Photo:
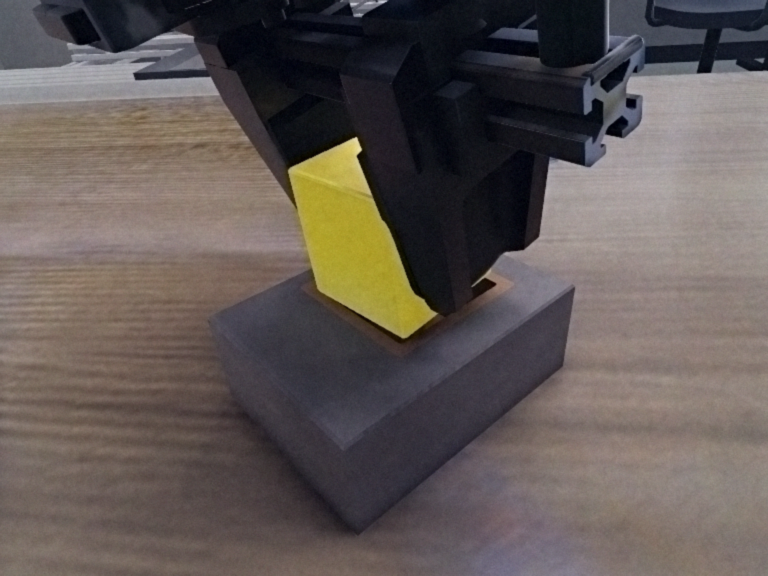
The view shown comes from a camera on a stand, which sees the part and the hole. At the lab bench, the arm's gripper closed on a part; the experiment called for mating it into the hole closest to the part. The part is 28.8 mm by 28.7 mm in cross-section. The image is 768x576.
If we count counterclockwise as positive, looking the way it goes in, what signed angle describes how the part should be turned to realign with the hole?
-3.3°

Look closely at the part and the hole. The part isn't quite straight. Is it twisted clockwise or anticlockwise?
anticlockwise

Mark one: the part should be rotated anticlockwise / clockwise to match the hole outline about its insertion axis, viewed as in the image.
clockwise

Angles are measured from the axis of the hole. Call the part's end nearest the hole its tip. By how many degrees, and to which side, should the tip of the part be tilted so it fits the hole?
3.6° to the left

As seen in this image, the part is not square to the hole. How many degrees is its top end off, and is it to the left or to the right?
3.6 degrees, to the left

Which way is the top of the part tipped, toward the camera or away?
toward
